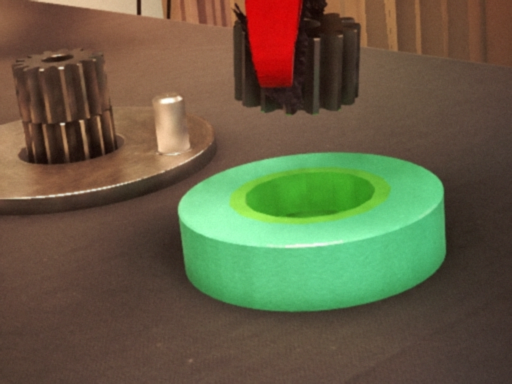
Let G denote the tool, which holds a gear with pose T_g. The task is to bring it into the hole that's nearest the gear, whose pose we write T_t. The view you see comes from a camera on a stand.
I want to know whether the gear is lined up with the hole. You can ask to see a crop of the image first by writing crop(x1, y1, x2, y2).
crop(190, 10, 430, 250)
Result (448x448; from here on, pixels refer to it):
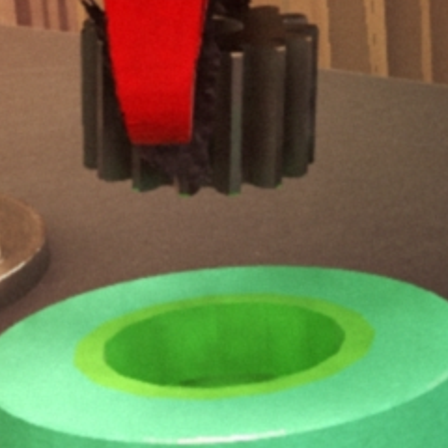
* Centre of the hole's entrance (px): [223, 342]
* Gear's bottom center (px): [197, 160]
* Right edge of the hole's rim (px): [345, 332]
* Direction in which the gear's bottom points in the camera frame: [0.00, 0.93, 0.38]
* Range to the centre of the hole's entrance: 38.5 cm
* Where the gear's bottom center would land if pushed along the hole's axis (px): [212, 343]

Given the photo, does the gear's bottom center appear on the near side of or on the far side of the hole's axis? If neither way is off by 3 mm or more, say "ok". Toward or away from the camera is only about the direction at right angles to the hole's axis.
ok

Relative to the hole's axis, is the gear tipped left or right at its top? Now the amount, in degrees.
Right, 5°

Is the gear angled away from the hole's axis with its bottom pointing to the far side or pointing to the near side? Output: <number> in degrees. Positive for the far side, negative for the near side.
2

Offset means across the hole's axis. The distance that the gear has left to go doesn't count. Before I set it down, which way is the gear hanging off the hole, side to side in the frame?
Left

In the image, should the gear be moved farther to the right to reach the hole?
Yes
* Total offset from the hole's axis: 2.0 mm
